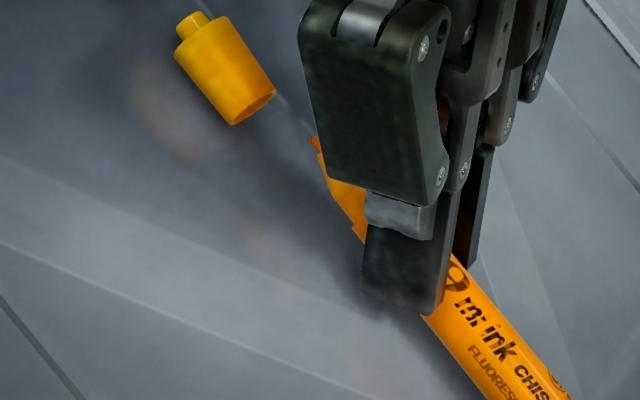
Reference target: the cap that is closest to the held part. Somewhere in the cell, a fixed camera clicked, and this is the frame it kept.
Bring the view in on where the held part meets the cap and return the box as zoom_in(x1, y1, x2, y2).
zoom_in(170, 0, 410, 240)
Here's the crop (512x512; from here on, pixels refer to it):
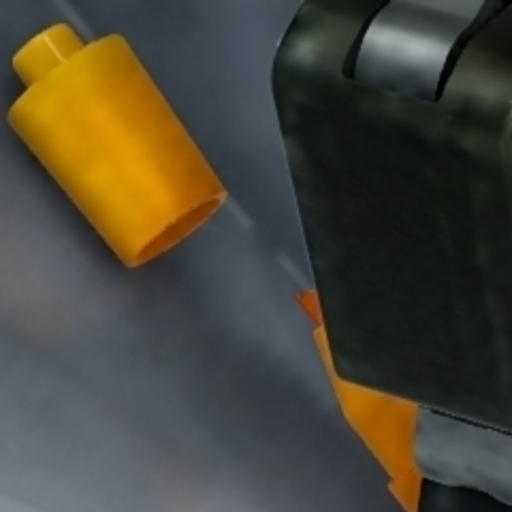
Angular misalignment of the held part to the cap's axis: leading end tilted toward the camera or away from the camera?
toward
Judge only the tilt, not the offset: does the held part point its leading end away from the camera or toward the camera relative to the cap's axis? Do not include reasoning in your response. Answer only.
toward
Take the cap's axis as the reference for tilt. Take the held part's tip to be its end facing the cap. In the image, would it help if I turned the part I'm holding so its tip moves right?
Yes
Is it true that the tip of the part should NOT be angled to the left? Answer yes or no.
yes
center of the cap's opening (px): (177, 230)
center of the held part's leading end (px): (305, 287)
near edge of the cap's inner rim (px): (171, 223)
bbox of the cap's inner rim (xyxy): [134, 197, 220, 262]
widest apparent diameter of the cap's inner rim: 107 px
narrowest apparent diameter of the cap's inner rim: 17 px
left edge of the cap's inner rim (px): (134, 262)
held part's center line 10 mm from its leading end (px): (354, 349)
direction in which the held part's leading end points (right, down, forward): [-0.63, -0.78, -0.04]
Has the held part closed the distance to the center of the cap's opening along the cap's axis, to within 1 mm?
no
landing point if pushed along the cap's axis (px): (231, 188)
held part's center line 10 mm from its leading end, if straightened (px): (352, 350)
